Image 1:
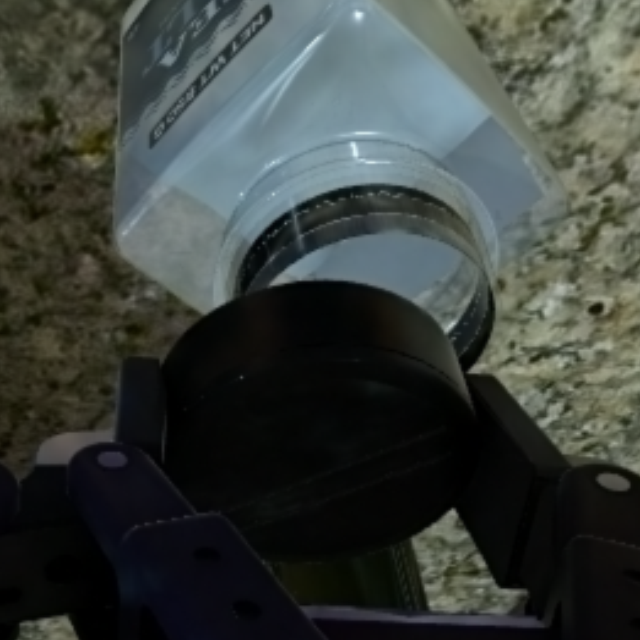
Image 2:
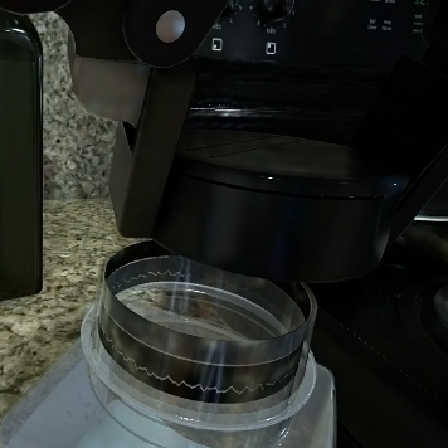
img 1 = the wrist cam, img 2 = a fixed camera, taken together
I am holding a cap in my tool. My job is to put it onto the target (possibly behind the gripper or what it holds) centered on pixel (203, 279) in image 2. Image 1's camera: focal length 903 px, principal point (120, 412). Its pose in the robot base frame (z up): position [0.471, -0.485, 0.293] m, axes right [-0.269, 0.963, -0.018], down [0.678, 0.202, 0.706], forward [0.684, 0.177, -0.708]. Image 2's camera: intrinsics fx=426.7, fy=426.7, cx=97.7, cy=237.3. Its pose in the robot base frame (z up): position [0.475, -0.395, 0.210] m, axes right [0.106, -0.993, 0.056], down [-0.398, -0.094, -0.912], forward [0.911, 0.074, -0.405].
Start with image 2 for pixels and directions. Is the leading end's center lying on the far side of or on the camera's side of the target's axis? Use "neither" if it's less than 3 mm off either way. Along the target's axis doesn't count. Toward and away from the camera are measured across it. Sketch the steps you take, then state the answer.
Image 2: leading end at (248, 228), target at (203, 279)
Image 1: leading end at (302, 395), target at (367, 336)
Let g be the gap along the axis, d the offset away from image 2's camera, and s the offset to the right in image 2
s ≈ 7.8 mm
In image 2 it looks 13.9 mm out along the axis: 0.89 g + 0.46 d - 0.02 s = 13.9
In image 1 it looks -13.8 mm across the axis (right is positive): -0.78 d - 0.63 s = -13.8
Solving: g = 9.9 mm, d = 11.4 mm
Answer: Far side
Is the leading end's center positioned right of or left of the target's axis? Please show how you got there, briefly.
Leading end at (248, 228), target at (203, 279)
Gap along the axis ≈ 9.9 mm
Pushed straight on, it lands at (240, 265)
Its miss has a component of 33.8 px right
Scale that way ≈ 4.34 px/mm
Offset = 33.8 / 4.34 = 7.8 mm
Answer: Right
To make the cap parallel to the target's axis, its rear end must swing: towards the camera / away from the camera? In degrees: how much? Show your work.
If it were straight, the cap would be seen about 70° from end-on
It's seen about 71° from end-on
Its rear end leans 71 - 70 = 1° away from the camera, so its leading end points towards the camera
Answer: 1° towards
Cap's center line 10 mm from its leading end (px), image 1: (308, 435)
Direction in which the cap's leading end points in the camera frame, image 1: [0.03, -0.72, 0.69]
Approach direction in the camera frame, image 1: [0.02, -0.71, 0.71]
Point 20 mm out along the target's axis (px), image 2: (218, 197)
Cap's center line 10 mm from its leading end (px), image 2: (257, 188)
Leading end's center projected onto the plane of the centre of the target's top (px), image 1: (296, 359)
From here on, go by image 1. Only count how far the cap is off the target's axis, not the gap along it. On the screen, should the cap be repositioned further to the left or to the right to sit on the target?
It should be repositioned further to the right.
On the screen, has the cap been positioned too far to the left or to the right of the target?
It has been positioned too far to the left.
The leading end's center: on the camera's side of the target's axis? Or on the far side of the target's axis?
Far side
